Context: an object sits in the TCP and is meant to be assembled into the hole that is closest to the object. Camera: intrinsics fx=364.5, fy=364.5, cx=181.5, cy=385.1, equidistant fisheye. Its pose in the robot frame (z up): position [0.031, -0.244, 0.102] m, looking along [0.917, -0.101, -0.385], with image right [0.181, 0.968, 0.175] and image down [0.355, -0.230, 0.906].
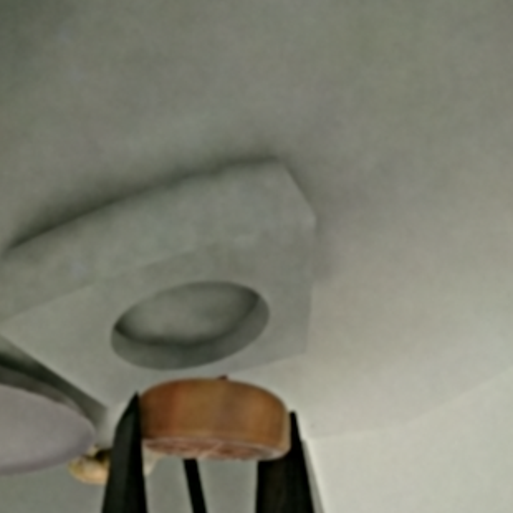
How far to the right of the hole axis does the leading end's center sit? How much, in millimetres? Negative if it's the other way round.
2.4
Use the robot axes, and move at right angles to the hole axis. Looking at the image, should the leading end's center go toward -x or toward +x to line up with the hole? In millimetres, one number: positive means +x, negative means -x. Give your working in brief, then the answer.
Move to the right ≈ -2.4 mm, along [0.04, 1.00, 0.00]
Move further from the camera ≈ -7.7 mm, along [1.00, -0.04, 0.00]
x: -2.4 × 0.04 + -7.7 × 1.0 = -7.8 mm
So: -7.8
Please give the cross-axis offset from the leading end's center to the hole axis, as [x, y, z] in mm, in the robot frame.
[-7.8, -2.1, 0.0]
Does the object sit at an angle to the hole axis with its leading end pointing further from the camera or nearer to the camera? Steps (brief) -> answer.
If it were straight, the object would be seen about 70° from end-on
It's seen about 74° from end-on
Its tail end leans 74 - 70 = 4° further from the camera, so its leading end points nearer to the camera
So: Nearer
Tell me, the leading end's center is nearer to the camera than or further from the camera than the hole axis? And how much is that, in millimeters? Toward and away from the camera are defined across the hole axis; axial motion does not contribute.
7.7 mm further
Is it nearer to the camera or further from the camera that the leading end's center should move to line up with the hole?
Nearer
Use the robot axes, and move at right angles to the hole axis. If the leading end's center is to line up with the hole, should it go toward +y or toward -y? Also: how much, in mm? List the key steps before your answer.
Move to the right ≈ -2.4 mm, along [0.04, 1.00, 0.00]
Move further from the camera ≈ -7.7 mm, along [1.00, -0.04, 0.00]
y: -2.4 × 1.0 + -7.7 × -0.04 = -2.1 mm
So: 2.1 mm -y
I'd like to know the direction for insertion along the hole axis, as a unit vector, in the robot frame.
[0.00, 0.00, -1.00]
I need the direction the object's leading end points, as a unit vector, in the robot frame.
[-0.05, 0.27, -0.96]
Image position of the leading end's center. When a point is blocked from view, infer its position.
(212, 396)
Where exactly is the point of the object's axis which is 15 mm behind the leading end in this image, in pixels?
(209, 437)
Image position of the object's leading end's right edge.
(278, 398)
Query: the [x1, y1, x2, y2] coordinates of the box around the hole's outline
[110, 281, 269, 370]
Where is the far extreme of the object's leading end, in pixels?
(216, 412)
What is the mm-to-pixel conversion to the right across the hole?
2.7
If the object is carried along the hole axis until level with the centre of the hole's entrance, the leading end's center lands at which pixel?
(200, 341)
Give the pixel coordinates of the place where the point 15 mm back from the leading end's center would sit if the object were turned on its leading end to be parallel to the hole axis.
(221, 435)
